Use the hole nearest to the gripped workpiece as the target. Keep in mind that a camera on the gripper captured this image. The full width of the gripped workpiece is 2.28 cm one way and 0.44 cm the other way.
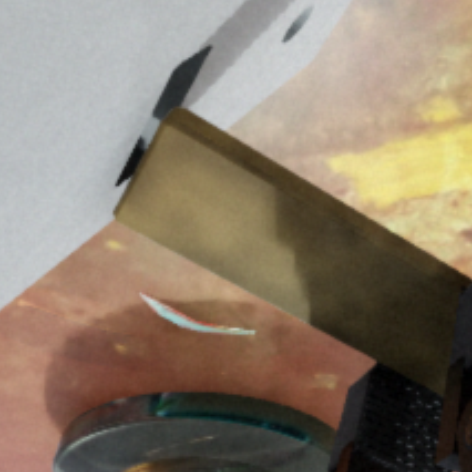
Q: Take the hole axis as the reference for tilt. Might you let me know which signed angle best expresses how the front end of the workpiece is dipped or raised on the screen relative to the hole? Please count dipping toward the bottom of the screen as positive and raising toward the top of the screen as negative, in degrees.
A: +8°
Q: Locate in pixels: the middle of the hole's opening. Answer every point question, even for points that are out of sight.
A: (161, 118)
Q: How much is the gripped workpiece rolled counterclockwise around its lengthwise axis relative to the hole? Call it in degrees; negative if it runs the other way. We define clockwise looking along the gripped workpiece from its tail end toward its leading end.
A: -3
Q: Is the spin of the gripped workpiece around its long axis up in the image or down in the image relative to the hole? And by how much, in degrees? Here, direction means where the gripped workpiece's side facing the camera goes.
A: up, 3 degrees
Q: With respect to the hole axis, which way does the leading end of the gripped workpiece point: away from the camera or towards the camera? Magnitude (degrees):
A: towards, 8 degrees
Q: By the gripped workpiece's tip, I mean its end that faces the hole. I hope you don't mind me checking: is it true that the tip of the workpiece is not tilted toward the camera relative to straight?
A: No
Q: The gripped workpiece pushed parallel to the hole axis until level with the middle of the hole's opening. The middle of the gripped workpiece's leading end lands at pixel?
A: (125, 150)
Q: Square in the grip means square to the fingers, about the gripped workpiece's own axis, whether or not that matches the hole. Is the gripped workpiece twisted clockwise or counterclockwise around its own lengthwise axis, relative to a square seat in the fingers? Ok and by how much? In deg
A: clockwise, 2 degrees
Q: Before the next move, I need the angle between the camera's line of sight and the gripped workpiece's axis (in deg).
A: 85 degrees
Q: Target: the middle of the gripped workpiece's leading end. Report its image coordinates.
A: (140, 162)
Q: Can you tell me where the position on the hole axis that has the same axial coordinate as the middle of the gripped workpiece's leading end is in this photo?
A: (176, 130)
